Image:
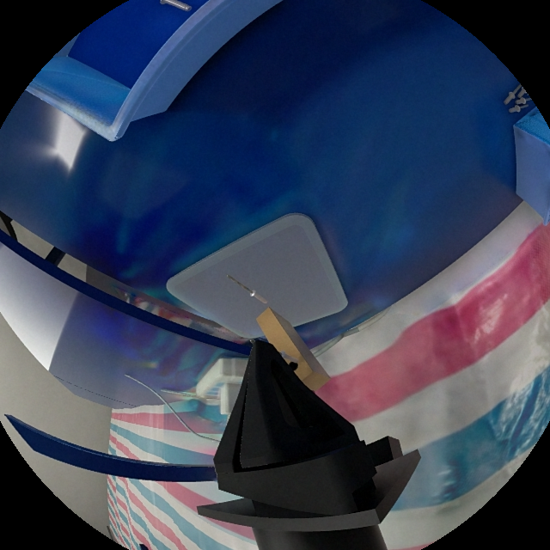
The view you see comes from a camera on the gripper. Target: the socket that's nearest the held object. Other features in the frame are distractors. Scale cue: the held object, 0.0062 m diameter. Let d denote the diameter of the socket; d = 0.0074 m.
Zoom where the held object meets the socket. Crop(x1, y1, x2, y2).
crop(250, 310, 350, 410)
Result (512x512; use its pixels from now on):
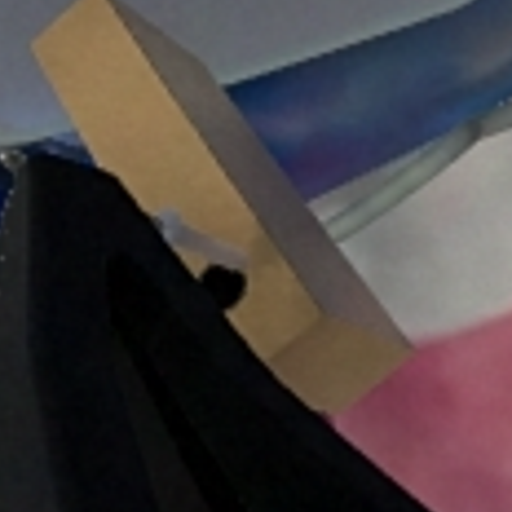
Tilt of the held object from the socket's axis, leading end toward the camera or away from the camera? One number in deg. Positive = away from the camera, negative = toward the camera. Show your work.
If it were straight, the held object would be seen about 31° from end-on
It's seen about 43° from end-on
Its rear end leans 43 - 31 = 12° away from the camera, so its leading end points toward the camera
So: -12
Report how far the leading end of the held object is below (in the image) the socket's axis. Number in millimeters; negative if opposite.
-4.5
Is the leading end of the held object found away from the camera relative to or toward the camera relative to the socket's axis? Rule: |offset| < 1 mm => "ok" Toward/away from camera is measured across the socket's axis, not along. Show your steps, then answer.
Leading end at (245, 263), socket at (220, 286)
Gap along the axis ≈ 2.0 mm
Pushed straight in, it lands at (251, 266)
Its miss has a component of 19.1 px toward the camera
Scale that way ≈ 5.72 px/mm
Offset = 19.1 / 5.72 = 3.3 mm
So: Toward
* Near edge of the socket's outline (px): (240, 294)
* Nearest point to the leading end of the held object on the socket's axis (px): (214, 283)
